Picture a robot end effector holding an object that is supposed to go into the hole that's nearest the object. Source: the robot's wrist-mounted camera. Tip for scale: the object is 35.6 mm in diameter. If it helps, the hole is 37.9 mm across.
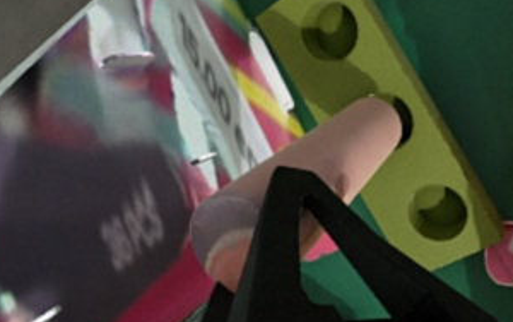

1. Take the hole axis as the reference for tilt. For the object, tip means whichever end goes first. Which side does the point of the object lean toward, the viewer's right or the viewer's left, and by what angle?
The viewer's right, 2°
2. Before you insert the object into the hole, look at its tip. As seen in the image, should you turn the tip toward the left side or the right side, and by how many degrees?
The left side, 2 degrees
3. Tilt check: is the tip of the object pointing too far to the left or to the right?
right
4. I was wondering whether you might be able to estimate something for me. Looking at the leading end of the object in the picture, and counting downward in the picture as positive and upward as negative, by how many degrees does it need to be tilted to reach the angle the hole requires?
+4°
